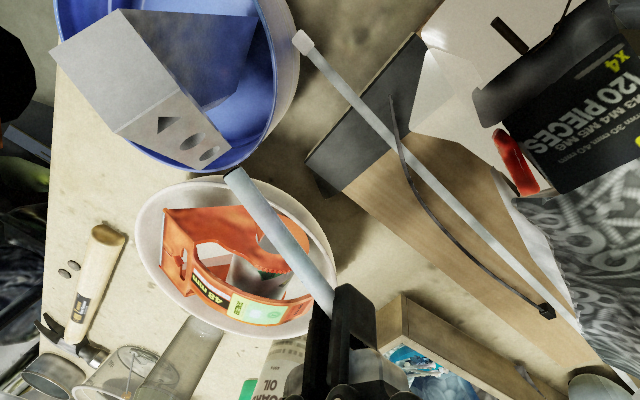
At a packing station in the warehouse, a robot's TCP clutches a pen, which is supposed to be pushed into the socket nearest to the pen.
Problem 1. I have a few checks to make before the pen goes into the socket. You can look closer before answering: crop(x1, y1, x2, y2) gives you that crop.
crop(140, 90, 300, 250)
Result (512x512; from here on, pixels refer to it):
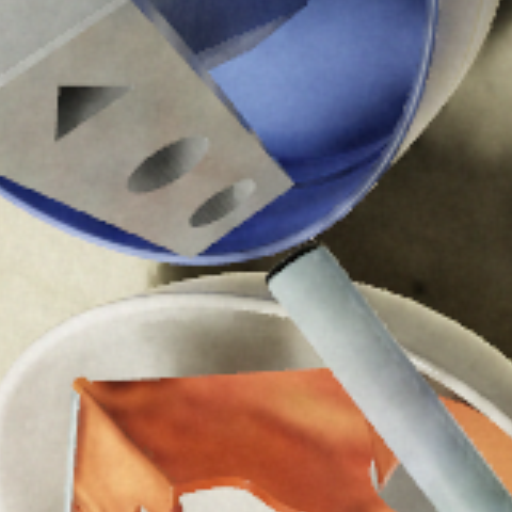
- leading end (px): (291, 259)
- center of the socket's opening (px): (168, 165)
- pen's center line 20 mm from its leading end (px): (391, 392)
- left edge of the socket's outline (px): (128, 191)
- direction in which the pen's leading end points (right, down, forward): [-0.58, -0.81, -0.11]
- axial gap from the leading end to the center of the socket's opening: 16.6 mm
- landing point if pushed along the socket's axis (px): (205, 149)

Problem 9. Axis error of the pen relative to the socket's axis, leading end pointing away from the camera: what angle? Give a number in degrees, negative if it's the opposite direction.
-4

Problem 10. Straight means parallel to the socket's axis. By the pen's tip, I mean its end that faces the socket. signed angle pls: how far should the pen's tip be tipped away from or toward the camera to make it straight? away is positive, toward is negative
+4°
